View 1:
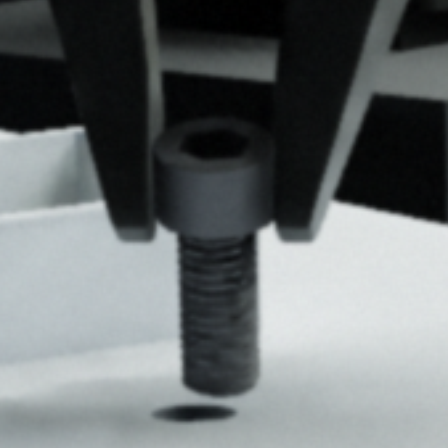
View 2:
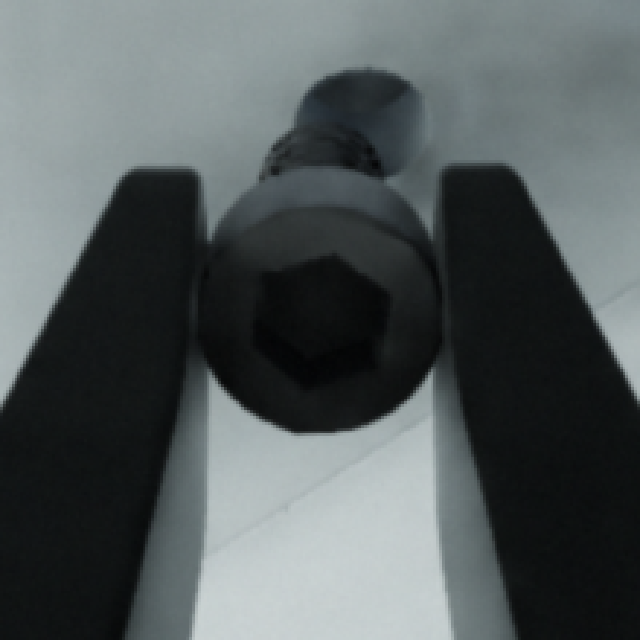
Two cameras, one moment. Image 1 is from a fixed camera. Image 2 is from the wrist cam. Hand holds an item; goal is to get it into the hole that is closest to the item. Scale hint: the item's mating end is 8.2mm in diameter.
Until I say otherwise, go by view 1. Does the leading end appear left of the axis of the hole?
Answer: No
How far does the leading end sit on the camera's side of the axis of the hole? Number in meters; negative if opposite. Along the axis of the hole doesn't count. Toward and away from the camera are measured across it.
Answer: -0.0020
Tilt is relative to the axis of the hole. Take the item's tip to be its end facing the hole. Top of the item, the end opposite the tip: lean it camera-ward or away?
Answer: Away
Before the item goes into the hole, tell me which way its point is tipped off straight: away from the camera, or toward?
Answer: Away
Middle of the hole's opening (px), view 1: [193, 412]
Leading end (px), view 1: [221, 380]
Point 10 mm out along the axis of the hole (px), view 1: [191, 319]
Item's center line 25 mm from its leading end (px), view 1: [214, 169]
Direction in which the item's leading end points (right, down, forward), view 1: [0.03, 0.87, 0.49]
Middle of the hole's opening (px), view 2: [362, 127]
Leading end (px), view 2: [322, 179]
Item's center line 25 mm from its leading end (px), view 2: [320, 303]
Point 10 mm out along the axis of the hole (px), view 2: [368, 210]
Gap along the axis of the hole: 0.0029 m
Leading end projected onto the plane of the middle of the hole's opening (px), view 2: [321, 156]
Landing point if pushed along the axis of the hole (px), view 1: [221, 408]
